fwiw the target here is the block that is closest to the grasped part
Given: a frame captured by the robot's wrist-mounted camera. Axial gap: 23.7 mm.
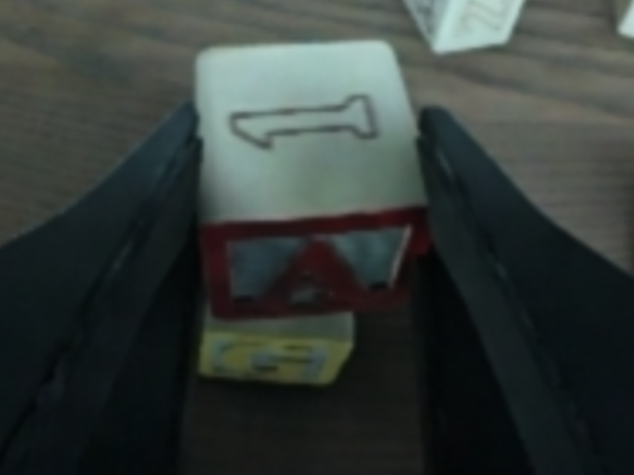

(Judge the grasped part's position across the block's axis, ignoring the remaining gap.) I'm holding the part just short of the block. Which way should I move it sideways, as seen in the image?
Left.
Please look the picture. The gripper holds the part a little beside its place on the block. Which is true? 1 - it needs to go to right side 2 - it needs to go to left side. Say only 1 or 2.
2
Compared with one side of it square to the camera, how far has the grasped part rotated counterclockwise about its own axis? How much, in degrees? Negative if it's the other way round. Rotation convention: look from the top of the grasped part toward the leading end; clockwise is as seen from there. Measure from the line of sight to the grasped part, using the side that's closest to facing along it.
11
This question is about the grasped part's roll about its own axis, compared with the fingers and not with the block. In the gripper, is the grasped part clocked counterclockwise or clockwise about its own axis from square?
counterclockwise
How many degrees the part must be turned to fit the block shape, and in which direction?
8° clockwise
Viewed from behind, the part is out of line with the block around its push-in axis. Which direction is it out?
Counterclockwise
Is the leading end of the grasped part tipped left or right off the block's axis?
right
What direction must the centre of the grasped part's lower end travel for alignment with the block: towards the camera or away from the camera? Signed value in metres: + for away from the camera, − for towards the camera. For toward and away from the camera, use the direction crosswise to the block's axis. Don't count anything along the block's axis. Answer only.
0.0050
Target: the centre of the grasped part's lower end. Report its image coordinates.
[299, 235]
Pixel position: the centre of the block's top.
[277, 267]
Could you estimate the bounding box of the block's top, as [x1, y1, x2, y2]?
[194, 196, 353, 343]
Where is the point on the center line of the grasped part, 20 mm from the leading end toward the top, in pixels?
[305, 165]
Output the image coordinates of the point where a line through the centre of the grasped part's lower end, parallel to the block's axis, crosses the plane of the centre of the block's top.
[285, 292]
